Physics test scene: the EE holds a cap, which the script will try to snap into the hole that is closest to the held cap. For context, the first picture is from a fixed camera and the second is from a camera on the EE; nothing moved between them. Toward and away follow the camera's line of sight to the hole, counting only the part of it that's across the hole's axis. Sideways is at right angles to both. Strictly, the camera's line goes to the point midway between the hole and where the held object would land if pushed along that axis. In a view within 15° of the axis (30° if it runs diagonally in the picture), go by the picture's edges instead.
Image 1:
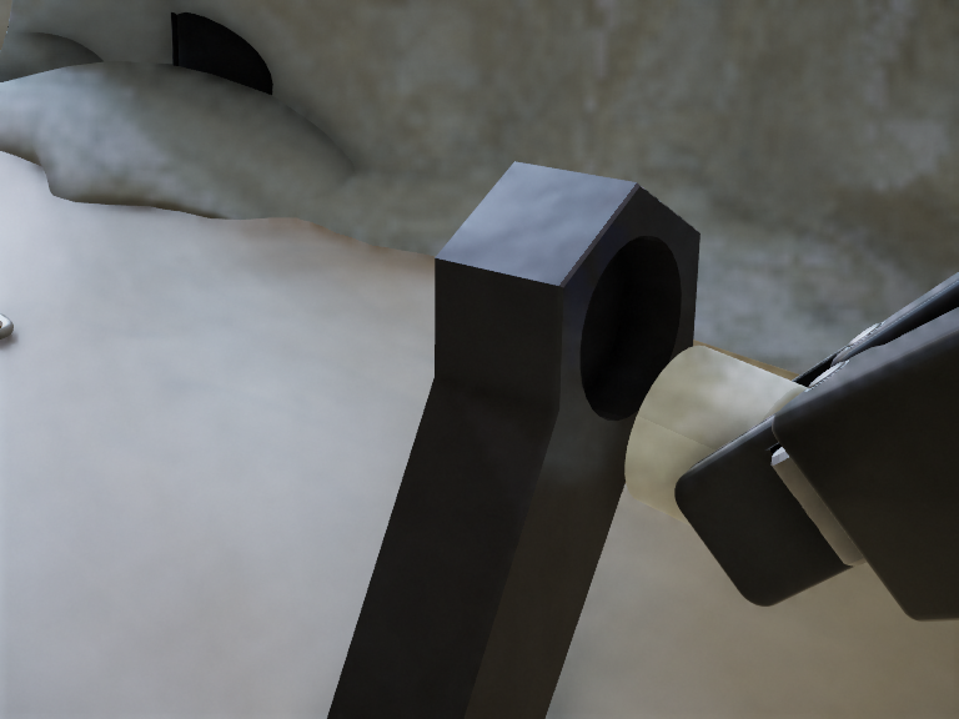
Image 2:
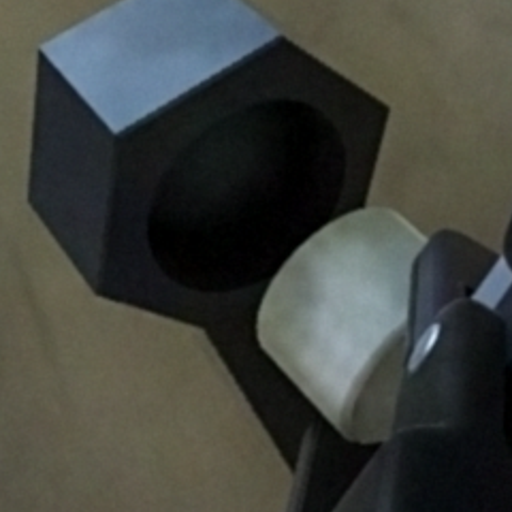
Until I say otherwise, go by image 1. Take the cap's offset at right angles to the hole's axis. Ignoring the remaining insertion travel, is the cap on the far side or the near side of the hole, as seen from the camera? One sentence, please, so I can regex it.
It is on the far side.
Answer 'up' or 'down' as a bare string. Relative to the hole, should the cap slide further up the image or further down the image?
up
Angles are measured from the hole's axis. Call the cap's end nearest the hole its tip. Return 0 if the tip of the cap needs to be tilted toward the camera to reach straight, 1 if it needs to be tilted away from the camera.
1
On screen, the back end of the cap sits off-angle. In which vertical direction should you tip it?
Up
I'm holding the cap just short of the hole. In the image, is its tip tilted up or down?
Up
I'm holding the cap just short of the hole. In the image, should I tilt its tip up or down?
Down
